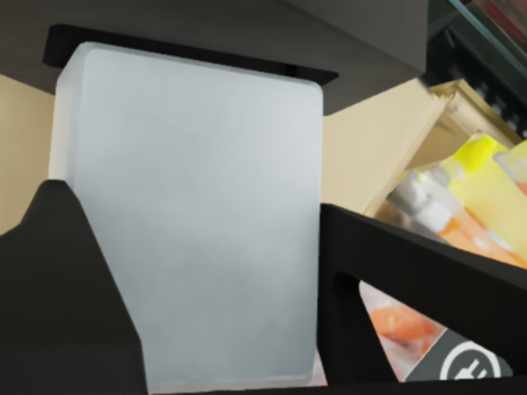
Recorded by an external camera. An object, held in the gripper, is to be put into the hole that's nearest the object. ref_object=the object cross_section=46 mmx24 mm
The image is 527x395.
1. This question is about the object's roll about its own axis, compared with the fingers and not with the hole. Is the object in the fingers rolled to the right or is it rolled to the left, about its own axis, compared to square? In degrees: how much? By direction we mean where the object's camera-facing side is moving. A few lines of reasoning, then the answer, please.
Across its leading end, its midline runs from [69, 53] to [299, 92]
Square in the fingers, that would run from [69, 53] to [299, 92]
So it's rolled about 0°
=> 0°

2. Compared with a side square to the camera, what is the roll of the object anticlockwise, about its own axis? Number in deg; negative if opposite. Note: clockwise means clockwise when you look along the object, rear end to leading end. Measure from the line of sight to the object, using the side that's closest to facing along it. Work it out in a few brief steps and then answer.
Across its leading end, its midline runs from [69, 53] to [299, 92]
Square to the camera, that would run from [69, 64] to [308, 84]
So it's rolled about 16° clockwise
=> -16

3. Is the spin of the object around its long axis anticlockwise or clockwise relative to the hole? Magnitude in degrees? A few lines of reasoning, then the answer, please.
Across its leading end, its midline runs from [69, 53] to [299, 92]
Matched to the hole, that would run from [68, 56] to [302, 90]
So it's rolled about 4° clockwise
=> 4° clockwise

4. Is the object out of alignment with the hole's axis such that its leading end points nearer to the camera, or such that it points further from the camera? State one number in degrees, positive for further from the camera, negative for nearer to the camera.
2

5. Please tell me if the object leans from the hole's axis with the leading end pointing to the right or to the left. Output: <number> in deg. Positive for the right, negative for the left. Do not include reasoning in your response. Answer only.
-1
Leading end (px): [193, 74]
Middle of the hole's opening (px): [191, 69]
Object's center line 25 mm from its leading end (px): [186, 203]
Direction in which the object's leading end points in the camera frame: [0.01, -0.99, 0.17]
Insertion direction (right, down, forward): [0.05, -0.99, 0.14]
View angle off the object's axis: 73°
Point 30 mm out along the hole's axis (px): [178, 224]
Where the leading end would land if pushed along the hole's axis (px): [193, 69]
